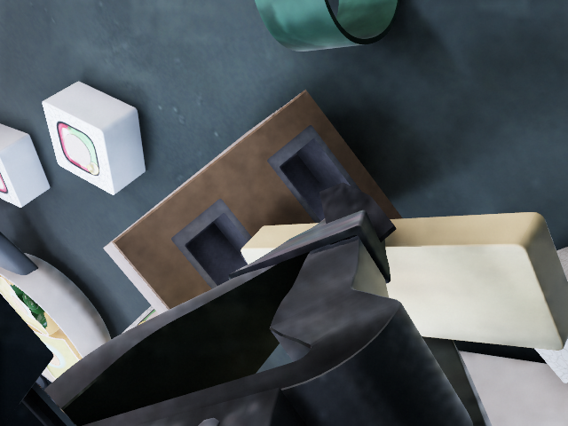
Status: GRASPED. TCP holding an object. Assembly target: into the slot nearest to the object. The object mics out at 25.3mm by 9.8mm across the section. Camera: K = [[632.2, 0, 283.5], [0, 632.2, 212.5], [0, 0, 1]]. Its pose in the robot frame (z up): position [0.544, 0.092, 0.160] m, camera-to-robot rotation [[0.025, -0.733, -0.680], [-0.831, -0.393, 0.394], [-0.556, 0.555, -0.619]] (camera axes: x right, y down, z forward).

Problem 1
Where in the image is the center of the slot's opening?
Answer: (238, 270)
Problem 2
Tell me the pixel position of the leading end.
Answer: (271, 274)
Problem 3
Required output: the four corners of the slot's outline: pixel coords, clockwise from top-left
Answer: (184, 245), (224, 212), (290, 294), (253, 329)
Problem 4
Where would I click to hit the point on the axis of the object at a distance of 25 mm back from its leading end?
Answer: (343, 276)
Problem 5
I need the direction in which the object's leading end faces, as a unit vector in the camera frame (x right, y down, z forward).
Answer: [-0.70, 0.05, 0.72]
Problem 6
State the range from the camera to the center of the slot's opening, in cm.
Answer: 17.5 cm
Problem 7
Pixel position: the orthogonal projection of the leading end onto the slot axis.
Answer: (246, 270)
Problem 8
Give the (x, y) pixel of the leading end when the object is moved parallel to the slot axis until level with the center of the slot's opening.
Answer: (263, 274)
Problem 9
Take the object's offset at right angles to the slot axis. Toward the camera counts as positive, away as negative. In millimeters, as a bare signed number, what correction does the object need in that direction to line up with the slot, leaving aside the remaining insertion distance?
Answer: 7
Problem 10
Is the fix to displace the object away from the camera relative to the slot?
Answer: No
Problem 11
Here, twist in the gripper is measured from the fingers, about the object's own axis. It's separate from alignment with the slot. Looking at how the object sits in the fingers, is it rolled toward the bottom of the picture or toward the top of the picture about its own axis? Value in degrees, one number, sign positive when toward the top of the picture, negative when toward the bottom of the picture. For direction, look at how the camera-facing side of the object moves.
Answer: 1
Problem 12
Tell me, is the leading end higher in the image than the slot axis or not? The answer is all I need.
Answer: No
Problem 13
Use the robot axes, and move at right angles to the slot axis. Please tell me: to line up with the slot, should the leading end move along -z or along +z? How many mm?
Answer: 4 mm +z
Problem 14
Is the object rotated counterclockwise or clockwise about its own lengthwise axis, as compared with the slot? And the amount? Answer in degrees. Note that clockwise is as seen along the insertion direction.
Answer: 0°
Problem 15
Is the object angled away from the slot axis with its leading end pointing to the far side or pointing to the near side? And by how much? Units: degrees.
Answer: 25° to the near side
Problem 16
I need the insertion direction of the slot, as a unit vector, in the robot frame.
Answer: [-0.71, 0.61, -0.35]
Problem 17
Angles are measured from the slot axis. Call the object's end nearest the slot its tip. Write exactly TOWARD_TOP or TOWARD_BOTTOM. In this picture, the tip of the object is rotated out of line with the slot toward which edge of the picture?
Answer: TOWARD_TOP
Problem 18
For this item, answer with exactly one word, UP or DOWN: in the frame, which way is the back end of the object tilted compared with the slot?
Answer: DOWN
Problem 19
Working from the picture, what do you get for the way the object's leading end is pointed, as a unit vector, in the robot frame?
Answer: [-0.54, 0.84, -0.03]
